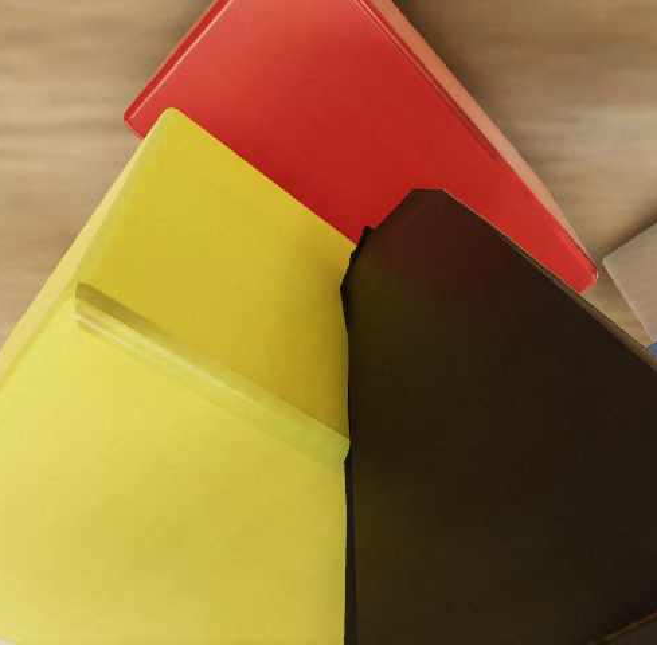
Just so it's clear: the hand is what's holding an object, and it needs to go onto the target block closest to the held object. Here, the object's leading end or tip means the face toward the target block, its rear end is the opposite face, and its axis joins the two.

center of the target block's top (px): (380, 207)
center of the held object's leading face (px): (338, 388)
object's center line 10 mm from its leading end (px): (342, 458)
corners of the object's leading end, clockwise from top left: (171, 99), (619, 436), (435, 557), (11, 331)
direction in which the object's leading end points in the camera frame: [-0.01, -0.58, 0.81]
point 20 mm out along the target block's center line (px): (393, 292)
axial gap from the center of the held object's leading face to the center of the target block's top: 24.7 mm
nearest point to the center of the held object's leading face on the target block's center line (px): (397, 319)
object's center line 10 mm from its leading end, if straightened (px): (339, 459)
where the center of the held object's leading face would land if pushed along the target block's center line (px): (335, 267)
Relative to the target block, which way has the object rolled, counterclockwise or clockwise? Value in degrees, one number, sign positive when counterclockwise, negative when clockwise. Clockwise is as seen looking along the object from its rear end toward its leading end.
5.6
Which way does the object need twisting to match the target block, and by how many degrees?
Clockwise, 5.6°
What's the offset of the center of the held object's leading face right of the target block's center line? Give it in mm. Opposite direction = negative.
-6.6
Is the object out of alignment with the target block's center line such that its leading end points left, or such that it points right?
left
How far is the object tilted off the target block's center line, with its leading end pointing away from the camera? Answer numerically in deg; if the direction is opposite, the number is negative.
0.6
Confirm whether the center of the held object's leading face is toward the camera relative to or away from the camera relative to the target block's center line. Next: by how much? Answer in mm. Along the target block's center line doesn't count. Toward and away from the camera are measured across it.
8.6 mm away
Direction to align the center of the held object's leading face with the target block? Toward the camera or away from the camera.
toward
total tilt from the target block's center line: 1.6 deg
